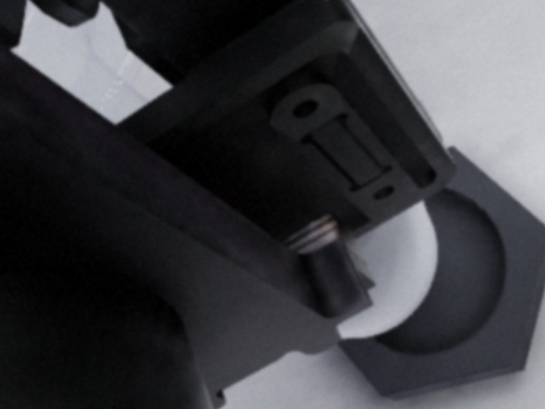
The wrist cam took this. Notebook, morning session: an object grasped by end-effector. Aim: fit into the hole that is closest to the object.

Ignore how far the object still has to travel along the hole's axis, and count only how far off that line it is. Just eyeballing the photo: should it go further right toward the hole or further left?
It should go further right.
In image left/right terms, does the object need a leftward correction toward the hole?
No
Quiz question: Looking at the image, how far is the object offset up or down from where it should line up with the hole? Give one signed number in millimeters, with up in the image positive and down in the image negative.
+3 mm
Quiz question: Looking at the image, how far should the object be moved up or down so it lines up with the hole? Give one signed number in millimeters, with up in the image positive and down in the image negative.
-3 mm
